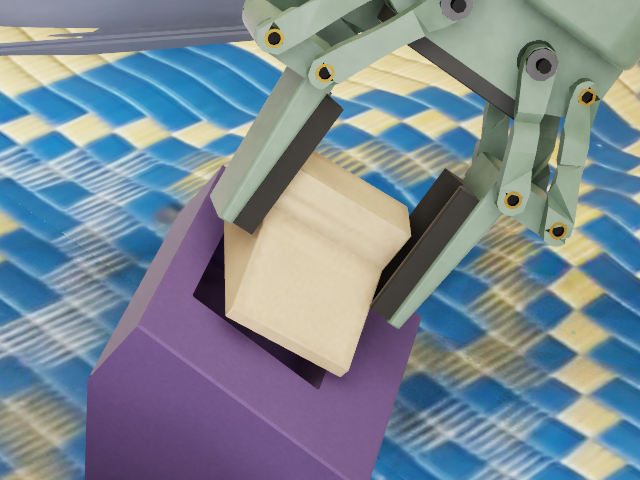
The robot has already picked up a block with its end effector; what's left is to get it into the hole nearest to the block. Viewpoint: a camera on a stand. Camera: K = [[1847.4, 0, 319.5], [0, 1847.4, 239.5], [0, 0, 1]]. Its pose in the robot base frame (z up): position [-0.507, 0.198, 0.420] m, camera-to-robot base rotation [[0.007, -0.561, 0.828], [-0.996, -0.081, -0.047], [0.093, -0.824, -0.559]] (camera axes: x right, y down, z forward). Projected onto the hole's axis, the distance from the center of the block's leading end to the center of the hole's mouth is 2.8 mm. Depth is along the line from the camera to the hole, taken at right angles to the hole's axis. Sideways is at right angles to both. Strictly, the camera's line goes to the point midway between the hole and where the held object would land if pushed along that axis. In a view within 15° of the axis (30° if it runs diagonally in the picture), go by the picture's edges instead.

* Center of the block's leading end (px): [281, 294]
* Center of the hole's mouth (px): [275, 298]
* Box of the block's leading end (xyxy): [222, 211, 341, 377]
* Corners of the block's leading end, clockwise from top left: [222, 211], [333, 274], [341, 377], [224, 315]
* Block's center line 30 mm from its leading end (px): [340, 241]
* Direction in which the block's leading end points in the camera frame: [-0.64, 0.58, 0.50]
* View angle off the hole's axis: 54°
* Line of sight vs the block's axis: 58°
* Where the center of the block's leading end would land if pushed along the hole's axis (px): [276, 298]
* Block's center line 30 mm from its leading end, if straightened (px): [335, 239]
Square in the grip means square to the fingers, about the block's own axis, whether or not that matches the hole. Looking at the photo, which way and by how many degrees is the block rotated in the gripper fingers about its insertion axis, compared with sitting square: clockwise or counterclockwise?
counterclockwise, 7°
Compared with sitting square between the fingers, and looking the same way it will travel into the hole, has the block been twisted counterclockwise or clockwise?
counterclockwise
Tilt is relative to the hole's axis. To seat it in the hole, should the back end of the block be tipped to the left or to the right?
left
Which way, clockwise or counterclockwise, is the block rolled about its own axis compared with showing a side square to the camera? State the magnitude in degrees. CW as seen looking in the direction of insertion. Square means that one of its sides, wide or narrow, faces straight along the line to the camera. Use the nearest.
Counterclockwise, 33°
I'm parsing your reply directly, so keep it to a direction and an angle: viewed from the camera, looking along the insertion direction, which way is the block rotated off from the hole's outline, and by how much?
counterclockwise 19°
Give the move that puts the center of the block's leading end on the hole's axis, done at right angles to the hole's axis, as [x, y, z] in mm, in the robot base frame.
[0.1, 0.3, 0.2]
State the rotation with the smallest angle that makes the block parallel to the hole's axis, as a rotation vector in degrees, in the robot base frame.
[-4, -1, -1]
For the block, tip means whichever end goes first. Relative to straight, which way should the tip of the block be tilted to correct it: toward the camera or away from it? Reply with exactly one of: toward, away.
away
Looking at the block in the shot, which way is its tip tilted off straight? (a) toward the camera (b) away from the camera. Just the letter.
a
